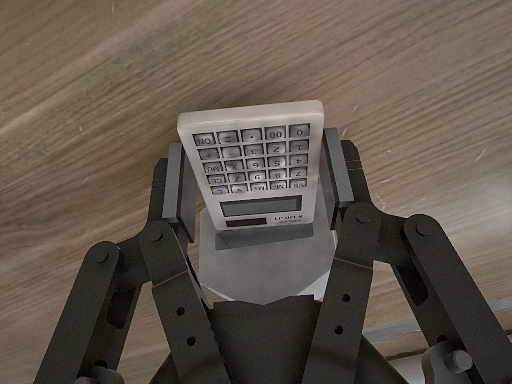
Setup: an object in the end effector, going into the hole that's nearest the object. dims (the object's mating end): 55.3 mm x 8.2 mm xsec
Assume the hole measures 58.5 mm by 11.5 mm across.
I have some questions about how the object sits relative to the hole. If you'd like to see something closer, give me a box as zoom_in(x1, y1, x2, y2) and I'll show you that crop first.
zoom_in(90, 70, 360, 340)
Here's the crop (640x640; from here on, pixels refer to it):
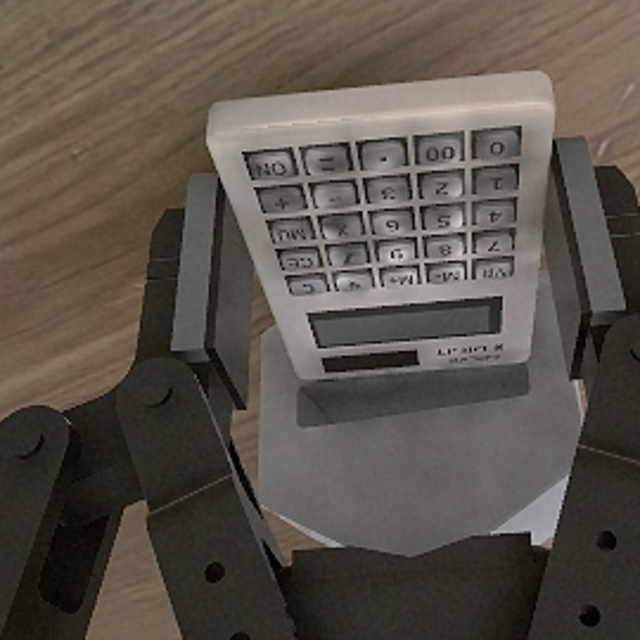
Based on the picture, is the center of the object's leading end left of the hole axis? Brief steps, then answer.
Leading end at (412, 358), hole at (409, 390)
Gap along the axis ≈ 7.8 mm
Pushed straight in, it lands at (420, 371)
Its miss has a component of 10.9 px right
Scale that way ≈ 3.97 px/mm
Offset = 10.9 / 3.97 = 2.7 mm
Answer: No
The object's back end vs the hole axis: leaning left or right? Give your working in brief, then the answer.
Leading end at (412, 358)
50 mm back along its center line: (395, 237)
If it were straight, that would be at (349, 255)
The difference has a component of 45.1 px right
At about 5.09 px/mm, that's 45.1 / 5.09 = 8.9 mm
Its back end leans asin(8.9 / 50) = 10° that way, so its leading end points left
Answer: Right
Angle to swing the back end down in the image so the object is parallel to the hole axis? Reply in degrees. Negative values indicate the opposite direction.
4
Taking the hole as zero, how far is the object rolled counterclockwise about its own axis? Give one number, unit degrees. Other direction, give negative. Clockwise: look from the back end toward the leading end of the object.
0
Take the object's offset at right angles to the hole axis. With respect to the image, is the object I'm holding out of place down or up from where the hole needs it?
up
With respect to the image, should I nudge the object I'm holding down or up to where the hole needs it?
down
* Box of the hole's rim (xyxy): [296, 350, 531, 429]
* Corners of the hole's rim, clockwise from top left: (297, 386), (525, 350), (531, 394), (296, 429)
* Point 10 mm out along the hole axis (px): (399, 375)
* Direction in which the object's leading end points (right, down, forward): [0.08, 0.53, 0.84]
